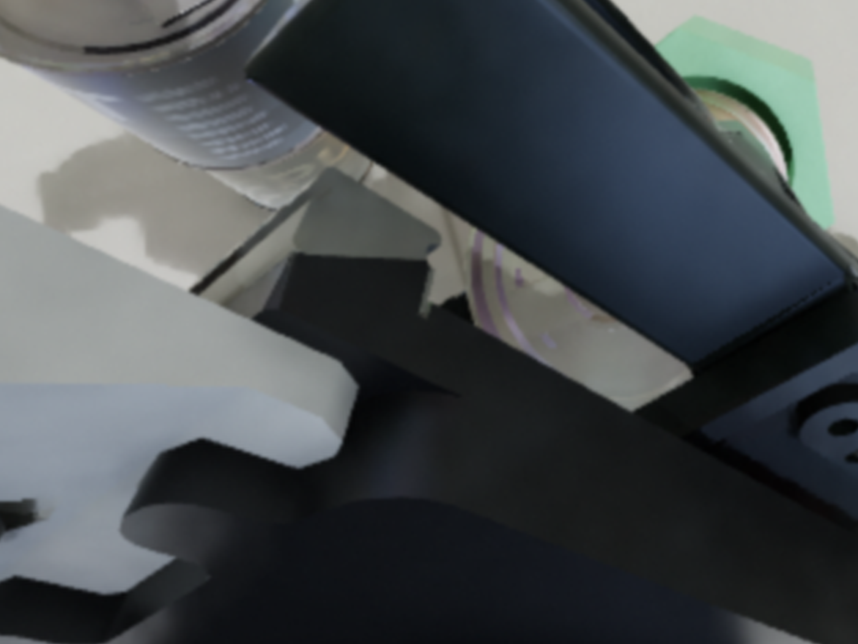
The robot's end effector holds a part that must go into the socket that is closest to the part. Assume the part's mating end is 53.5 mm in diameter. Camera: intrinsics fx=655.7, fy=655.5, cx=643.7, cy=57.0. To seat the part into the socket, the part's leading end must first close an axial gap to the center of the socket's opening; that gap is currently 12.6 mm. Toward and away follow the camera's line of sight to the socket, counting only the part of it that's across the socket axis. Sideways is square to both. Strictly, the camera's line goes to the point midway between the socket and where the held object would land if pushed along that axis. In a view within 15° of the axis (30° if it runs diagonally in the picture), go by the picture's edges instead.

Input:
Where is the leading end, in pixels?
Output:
[696, 177]
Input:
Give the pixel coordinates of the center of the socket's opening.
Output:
[700, 165]
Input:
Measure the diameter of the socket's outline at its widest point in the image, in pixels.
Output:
185 px
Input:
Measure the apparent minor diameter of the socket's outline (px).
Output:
172 px
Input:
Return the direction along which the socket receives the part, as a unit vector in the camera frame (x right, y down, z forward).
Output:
[0.22, -0.16, 0.96]
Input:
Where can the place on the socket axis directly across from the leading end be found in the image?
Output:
[694, 178]
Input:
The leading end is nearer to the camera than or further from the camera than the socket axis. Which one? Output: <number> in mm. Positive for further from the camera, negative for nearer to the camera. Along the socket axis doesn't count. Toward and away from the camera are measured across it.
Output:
-1
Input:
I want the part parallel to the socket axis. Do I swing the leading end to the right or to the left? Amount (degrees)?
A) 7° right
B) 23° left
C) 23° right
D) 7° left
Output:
D
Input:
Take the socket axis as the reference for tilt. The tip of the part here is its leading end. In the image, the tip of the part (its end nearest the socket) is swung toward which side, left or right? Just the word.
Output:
right
